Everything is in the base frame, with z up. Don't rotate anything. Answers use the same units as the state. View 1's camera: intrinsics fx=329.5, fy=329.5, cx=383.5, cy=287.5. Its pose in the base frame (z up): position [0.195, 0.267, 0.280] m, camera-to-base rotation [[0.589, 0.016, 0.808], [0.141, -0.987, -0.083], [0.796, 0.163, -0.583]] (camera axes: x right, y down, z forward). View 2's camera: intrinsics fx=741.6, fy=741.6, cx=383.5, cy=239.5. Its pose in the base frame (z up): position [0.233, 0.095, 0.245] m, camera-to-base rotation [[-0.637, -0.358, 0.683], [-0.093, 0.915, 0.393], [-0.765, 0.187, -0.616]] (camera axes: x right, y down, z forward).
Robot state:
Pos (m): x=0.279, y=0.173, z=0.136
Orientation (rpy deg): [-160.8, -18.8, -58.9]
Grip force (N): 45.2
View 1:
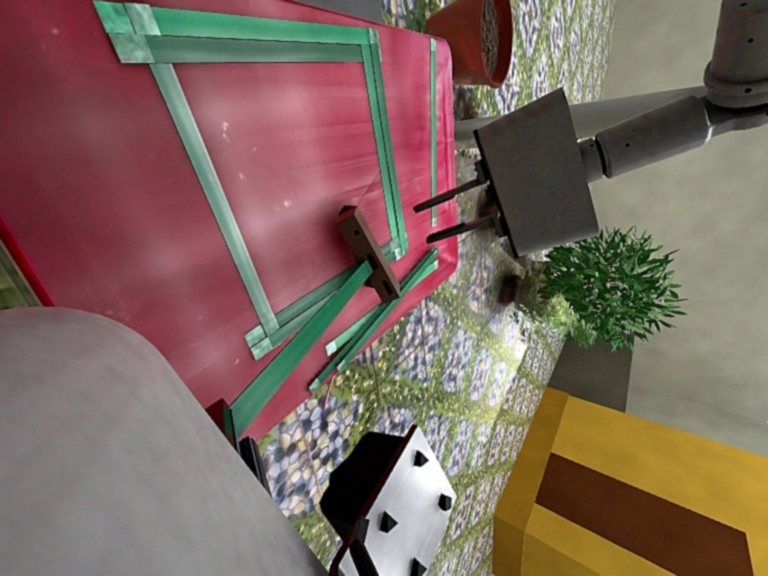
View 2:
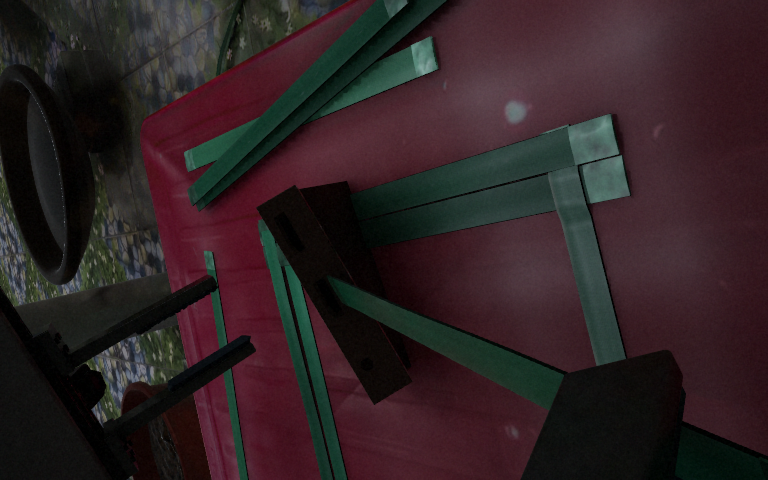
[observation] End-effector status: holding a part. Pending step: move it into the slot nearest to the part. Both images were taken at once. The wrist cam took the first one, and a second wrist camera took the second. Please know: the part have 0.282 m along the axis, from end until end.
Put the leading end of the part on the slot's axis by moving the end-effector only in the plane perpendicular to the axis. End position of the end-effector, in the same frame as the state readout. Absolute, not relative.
x=0.279, y=0.178, z=0.140

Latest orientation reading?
[-160.8, -18.8, -58.9]
